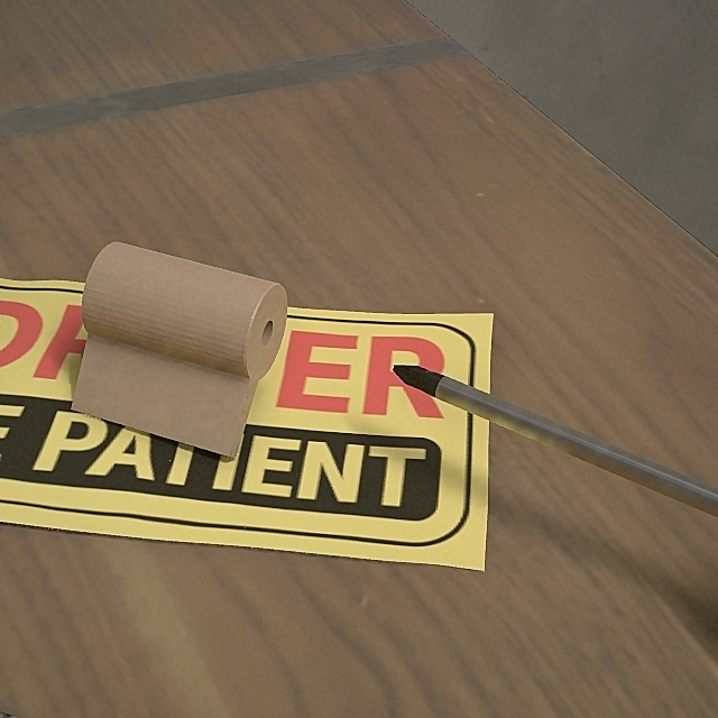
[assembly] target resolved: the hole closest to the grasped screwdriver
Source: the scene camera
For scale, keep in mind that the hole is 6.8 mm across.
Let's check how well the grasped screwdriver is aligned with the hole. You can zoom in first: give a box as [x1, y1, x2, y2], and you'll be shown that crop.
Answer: [200, 150, 510, 460]
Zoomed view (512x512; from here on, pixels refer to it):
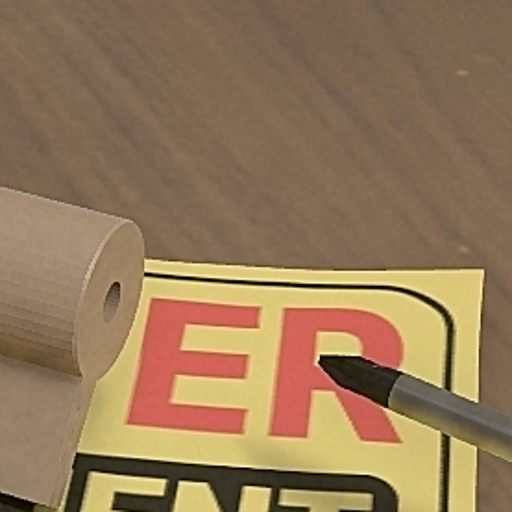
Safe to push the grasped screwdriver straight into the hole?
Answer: Not yet. Swing the grasped screwdriver's rear end 7° toward the top of the picture and 11° to the far side, pivoting on its leading end. Then slide it straight in.
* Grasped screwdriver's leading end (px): [320, 359]
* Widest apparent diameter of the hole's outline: 43 px
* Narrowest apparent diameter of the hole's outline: 14 px
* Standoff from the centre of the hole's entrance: 34.7 mm
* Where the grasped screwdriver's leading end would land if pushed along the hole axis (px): [111, 302]
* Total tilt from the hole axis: 13°
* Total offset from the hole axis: 0.3 mm
